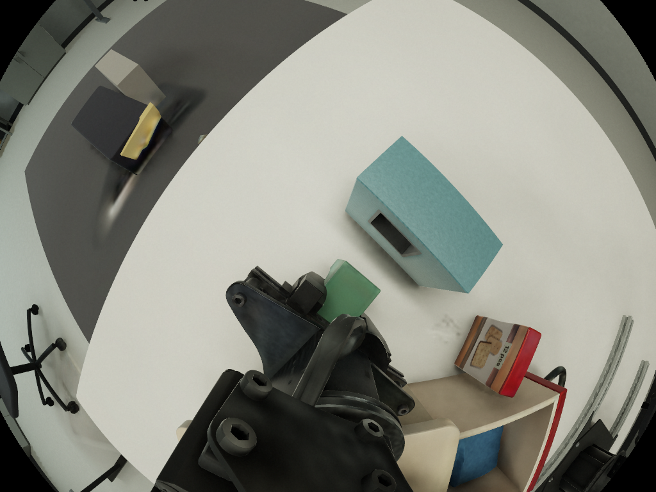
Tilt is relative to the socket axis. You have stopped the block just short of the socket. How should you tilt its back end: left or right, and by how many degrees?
Left, 5°
